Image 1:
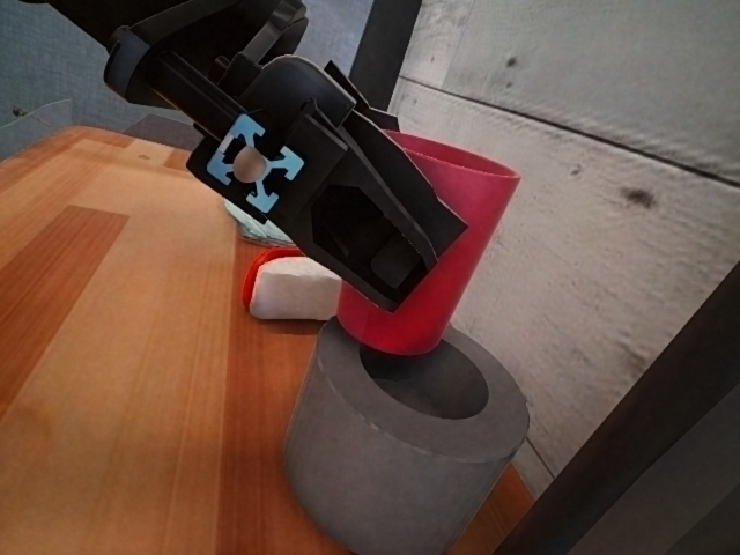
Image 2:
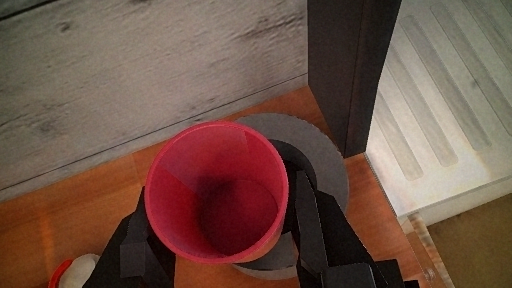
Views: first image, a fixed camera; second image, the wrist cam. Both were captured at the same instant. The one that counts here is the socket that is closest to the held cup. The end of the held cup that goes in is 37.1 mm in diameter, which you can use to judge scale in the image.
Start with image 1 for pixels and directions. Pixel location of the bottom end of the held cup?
[387, 323]
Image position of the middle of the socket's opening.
[424, 366]
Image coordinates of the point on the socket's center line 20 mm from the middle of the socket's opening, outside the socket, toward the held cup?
[449, 311]
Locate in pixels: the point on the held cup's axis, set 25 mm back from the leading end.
[411, 252]
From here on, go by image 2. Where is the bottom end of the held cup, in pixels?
[240, 218]
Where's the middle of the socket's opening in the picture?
[266, 186]
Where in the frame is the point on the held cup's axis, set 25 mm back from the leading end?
[231, 207]
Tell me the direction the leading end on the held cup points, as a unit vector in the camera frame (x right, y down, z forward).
[0.10, 0.30, 0.95]
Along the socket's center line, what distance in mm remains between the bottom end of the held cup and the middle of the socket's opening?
5 mm
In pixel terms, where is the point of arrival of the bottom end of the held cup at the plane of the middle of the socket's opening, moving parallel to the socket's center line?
[242, 220]
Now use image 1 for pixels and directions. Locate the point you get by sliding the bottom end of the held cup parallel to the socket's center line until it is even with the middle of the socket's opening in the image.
[383, 334]
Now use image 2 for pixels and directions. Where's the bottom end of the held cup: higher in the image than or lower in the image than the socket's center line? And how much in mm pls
14 mm lower
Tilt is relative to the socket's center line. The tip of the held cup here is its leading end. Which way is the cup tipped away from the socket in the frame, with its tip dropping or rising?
rising
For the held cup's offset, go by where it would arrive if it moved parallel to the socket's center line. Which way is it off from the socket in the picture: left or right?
Left
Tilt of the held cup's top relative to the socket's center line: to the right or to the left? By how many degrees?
0°
